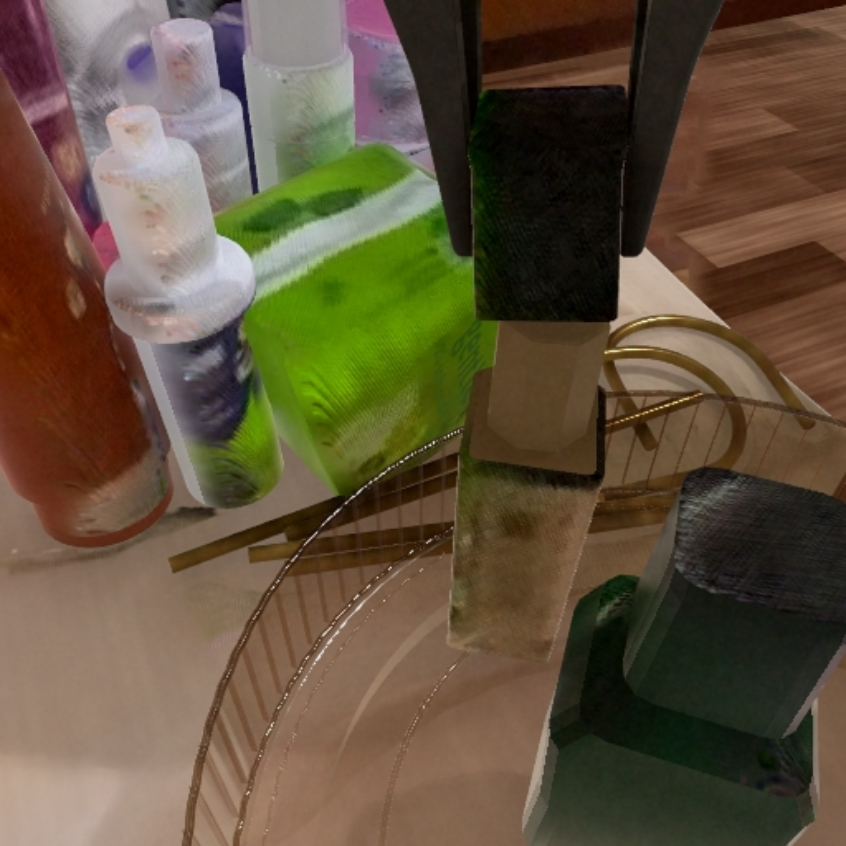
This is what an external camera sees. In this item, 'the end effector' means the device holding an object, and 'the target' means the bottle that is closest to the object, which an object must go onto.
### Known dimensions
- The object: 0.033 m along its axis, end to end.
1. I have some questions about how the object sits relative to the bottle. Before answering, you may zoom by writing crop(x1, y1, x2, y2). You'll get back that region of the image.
crop(450, 20, 810, 380)
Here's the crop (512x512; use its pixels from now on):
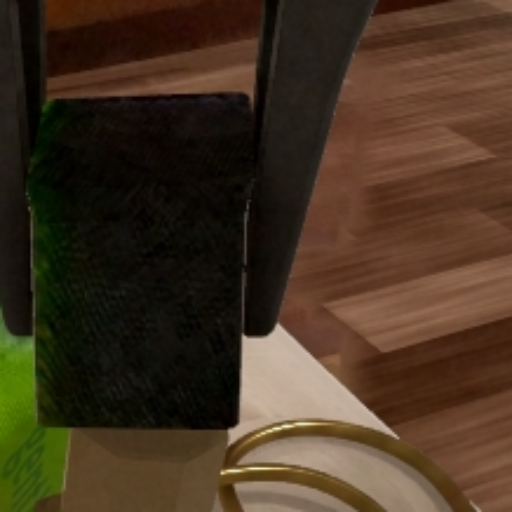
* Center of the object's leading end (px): x=140, y=362
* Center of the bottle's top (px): x=149, y=412
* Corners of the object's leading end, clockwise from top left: x=54, y=305, x=236, y=303, x=240, y=430, x=34, y=427
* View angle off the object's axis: 55.5°
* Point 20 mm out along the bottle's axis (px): x=171, y=288
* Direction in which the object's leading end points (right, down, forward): [0.10, 0.71, 0.70]
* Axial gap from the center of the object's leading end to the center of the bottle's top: 4 mm
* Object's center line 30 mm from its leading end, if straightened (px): x=172, y=163
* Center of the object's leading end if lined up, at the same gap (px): x=153, y=391
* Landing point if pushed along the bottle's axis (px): x=136, y=383
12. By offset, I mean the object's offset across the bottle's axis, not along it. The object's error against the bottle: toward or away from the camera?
Away
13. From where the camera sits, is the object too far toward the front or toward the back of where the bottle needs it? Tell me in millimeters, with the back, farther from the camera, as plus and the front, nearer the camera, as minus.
+7 mm
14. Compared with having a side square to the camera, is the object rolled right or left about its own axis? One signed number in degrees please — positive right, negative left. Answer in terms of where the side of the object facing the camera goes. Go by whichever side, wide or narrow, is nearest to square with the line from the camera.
-2.0
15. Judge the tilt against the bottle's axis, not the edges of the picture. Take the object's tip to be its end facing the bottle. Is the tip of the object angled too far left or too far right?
Too far right
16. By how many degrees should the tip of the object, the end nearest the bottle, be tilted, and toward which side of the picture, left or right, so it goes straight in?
7.2° to the left
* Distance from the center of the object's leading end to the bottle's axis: 7 mm
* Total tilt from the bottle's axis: 7.3°
